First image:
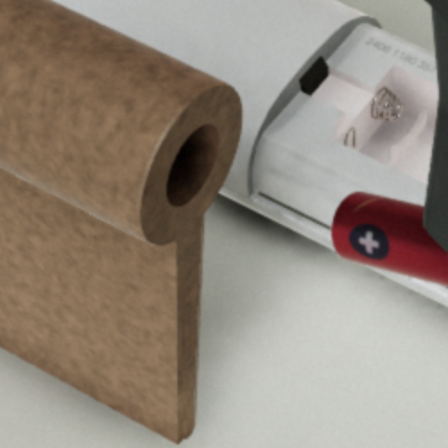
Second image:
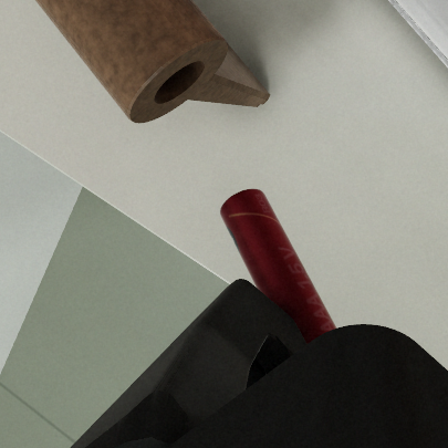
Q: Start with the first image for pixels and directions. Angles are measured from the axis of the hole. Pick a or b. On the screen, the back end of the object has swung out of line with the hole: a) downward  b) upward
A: b
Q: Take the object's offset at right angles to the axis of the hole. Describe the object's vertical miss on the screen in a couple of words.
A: Too far up
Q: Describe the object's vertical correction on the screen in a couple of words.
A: Move it down
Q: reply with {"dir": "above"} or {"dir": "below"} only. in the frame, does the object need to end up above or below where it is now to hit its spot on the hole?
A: {"dir": "below"}
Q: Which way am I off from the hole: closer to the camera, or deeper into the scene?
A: Closer to the camera.
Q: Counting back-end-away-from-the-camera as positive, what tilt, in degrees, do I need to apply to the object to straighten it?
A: 18.6 degrees
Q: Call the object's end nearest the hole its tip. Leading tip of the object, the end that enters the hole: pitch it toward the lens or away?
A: Toward the lens
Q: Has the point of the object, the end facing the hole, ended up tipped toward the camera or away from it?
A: Away from it
